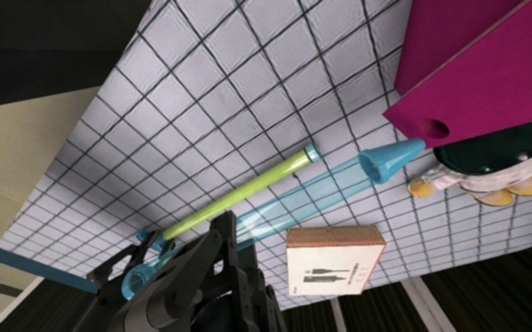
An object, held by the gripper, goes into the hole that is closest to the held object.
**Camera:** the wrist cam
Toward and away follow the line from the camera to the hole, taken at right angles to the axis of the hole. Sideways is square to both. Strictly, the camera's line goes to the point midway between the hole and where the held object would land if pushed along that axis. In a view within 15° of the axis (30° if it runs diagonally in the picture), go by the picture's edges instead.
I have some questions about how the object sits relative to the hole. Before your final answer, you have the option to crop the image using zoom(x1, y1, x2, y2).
zoom(320, 90, 460, 230)
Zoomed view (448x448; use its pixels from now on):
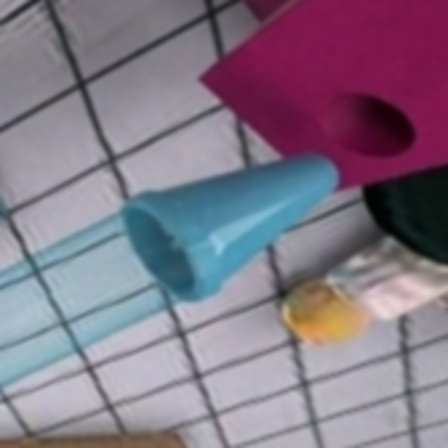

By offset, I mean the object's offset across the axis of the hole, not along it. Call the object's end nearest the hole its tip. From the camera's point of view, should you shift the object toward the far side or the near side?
The near side

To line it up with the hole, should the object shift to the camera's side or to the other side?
the camera's side

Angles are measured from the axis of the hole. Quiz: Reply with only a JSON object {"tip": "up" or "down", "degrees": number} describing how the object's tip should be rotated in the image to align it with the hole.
{"tip": "up", "degrees": 13.6}

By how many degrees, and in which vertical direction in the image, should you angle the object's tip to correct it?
13.6° up

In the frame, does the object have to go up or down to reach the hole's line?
It has to go up in the frame.

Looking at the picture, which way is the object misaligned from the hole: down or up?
Down

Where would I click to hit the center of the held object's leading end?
[321, 170]

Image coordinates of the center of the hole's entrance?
[363, 125]

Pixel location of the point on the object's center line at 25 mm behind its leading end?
[231, 214]

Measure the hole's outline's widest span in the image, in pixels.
101

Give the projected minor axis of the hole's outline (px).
59

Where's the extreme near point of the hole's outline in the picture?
[389, 103]

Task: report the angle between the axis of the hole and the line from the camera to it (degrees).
52.3

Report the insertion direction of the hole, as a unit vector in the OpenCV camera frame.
[0.76, -0.65, -0.02]

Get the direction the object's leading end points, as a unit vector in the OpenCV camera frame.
[0.88, -0.47, -0.11]

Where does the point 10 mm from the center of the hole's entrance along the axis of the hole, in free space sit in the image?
[332, 151]

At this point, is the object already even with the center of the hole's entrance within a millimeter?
no

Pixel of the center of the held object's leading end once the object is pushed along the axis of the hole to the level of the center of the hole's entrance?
[351, 144]
